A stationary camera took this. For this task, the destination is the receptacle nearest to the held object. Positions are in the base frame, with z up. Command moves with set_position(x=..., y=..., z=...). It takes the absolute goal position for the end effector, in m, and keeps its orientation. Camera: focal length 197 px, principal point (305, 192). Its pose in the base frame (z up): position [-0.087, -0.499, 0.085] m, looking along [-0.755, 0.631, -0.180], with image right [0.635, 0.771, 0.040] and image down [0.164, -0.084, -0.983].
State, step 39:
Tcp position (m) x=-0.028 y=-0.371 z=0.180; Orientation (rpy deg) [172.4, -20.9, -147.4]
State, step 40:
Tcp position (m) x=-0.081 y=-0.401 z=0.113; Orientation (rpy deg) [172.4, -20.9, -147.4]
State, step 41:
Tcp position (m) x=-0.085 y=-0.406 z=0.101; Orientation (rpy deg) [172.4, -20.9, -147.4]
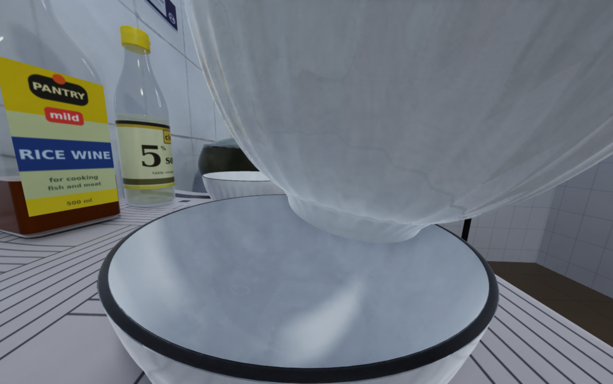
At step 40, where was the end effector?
x=-0.081 y=-0.401 z=0.113

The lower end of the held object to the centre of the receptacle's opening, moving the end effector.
set_position(x=-0.094, y=-0.426, z=0.094)
